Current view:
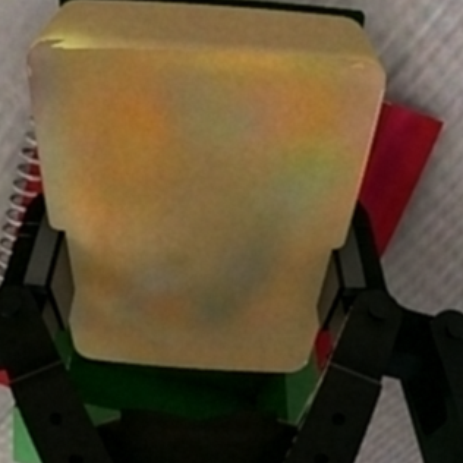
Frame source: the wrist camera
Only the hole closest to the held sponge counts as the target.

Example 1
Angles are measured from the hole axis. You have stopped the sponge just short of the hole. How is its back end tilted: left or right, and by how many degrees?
Left, 13°
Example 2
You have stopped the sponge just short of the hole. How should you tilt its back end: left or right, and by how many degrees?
Right, 13°
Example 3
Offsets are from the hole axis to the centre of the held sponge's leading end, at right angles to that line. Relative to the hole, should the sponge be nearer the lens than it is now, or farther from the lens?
Nearer
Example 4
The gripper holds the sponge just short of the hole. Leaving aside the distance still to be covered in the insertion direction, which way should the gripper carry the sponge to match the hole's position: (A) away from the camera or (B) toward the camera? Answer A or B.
B
